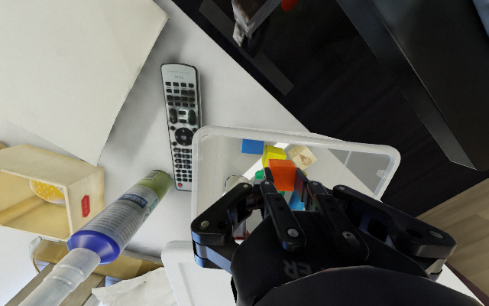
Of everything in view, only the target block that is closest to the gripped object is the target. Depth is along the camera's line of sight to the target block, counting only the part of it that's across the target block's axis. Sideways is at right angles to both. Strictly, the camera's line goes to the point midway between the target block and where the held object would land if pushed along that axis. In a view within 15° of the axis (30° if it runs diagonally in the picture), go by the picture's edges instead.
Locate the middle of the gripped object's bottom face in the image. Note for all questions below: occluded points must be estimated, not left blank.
(278, 170)
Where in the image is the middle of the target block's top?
(274, 162)
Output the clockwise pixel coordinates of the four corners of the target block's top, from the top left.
(268, 151), (287, 155), (281, 172), (262, 168)
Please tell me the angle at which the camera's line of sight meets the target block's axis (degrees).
28
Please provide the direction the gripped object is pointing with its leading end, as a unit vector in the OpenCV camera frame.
[0.05, -0.27, 0.96]
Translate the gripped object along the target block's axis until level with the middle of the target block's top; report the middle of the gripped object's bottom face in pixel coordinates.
(273, 157)
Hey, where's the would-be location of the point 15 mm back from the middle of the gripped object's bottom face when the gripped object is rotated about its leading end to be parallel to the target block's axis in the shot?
(281, 176)
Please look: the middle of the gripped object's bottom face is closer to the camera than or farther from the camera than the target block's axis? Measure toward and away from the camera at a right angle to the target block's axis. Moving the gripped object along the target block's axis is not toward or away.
Closer
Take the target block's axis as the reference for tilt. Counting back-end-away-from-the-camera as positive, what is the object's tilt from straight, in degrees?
-7 degrees
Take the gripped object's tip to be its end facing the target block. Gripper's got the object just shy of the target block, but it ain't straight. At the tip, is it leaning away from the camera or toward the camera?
Away
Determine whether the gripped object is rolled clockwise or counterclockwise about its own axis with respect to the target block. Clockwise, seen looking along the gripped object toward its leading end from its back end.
Counterclockwise
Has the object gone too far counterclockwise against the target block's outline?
Yes
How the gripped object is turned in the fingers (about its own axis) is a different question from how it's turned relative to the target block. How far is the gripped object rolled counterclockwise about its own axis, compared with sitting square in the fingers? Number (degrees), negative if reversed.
-1
